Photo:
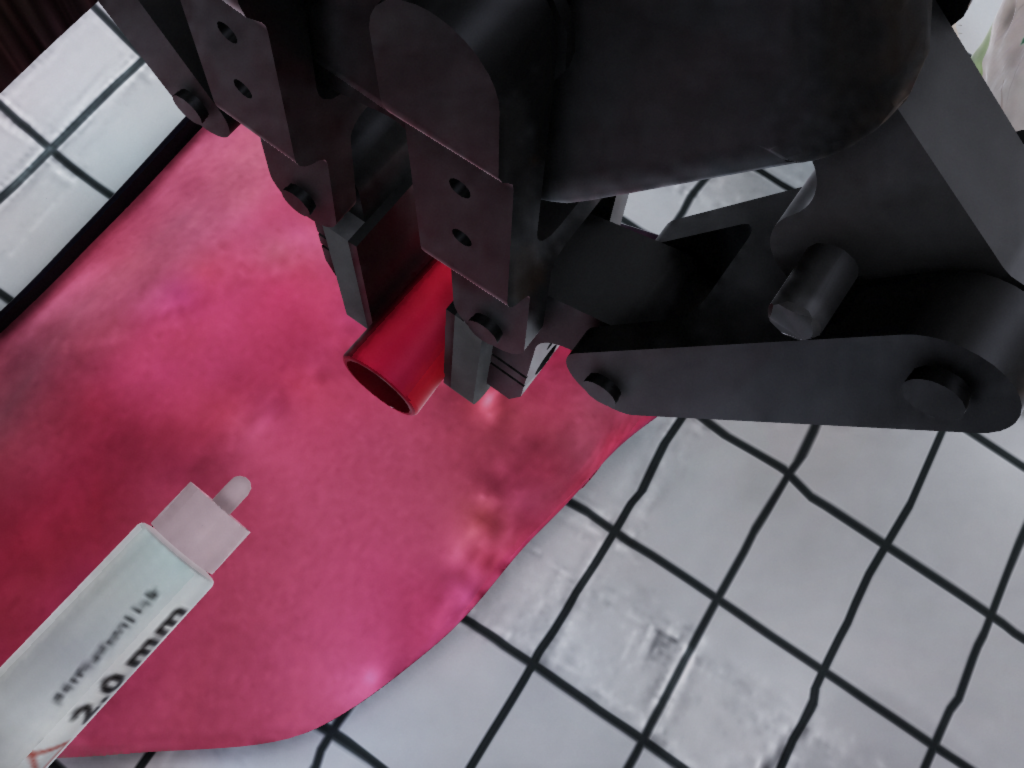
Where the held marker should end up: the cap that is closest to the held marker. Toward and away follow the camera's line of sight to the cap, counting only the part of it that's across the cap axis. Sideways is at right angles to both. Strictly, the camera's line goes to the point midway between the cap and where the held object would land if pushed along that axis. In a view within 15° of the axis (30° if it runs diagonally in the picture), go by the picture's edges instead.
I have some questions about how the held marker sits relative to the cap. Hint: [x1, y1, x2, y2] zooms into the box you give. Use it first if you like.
[0, 168, 600, 768]
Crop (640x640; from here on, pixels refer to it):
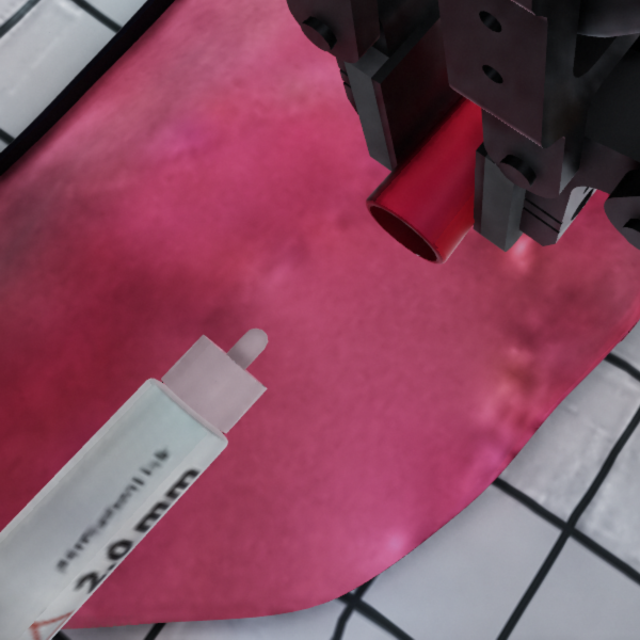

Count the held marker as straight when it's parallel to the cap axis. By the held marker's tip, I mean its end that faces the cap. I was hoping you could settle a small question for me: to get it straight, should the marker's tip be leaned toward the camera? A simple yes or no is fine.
No

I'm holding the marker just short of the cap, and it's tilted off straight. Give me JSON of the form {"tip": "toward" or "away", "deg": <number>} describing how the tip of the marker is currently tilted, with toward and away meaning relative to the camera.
{"tip": "toward", "deg": 2}

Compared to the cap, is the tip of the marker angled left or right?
Right.

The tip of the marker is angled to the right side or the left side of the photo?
It is angled to the right side.

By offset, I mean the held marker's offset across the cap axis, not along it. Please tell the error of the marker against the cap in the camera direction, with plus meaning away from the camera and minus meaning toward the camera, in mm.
-2.3 mm

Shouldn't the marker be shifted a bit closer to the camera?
No

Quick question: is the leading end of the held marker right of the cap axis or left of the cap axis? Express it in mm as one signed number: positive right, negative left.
-6.9

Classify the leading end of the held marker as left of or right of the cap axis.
left

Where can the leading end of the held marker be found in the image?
(264, 331)

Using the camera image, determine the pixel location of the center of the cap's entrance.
(403, 233)

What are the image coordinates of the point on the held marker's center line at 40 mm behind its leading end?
(61, 547)

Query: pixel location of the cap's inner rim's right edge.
(436, 260)

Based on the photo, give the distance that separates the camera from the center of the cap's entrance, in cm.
15.7 cm

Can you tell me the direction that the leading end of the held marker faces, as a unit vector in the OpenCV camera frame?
[0.62, -0.73, 0.28]

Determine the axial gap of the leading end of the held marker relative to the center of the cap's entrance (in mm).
25.9 mm

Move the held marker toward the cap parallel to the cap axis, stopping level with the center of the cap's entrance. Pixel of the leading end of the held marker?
(372, 204)

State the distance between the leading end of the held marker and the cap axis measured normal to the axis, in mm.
7.3 mm
